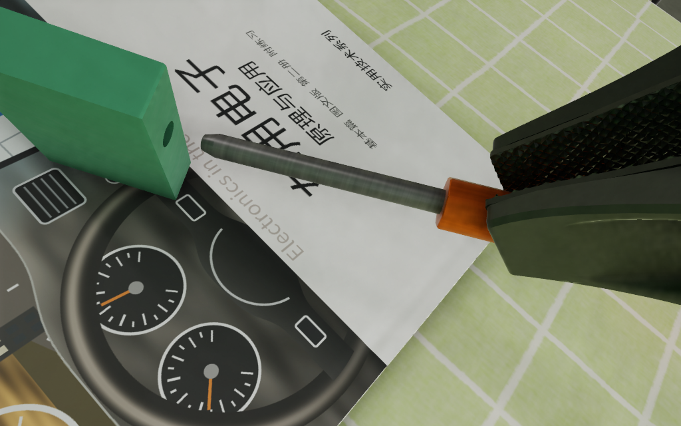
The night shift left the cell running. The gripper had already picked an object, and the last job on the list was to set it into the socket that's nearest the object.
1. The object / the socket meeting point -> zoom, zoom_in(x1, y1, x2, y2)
zoom_in(90, 40, 330, 280)
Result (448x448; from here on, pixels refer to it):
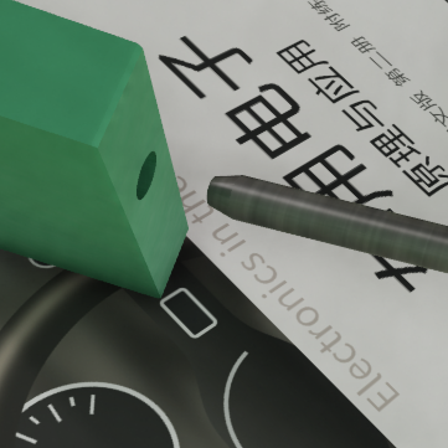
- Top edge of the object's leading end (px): (217, 173)
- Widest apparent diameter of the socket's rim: 50 px
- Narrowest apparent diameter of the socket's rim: 14 px
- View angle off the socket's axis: 75 degrees
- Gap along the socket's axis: 9.1 mm
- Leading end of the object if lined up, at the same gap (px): (213, 197)
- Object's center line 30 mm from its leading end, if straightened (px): (429, 261)
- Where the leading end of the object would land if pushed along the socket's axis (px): (145, 168)
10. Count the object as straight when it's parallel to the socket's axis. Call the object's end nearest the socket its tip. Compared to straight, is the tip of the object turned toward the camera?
No
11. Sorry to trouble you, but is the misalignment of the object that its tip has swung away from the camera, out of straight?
Yes
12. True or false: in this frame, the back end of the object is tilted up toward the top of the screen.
True
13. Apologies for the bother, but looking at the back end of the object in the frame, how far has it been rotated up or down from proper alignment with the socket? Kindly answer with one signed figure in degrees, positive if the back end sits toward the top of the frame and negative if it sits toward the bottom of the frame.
+4°
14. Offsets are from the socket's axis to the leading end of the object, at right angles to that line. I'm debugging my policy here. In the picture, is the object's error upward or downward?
Upward
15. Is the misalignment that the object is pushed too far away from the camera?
No
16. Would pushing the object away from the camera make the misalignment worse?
No
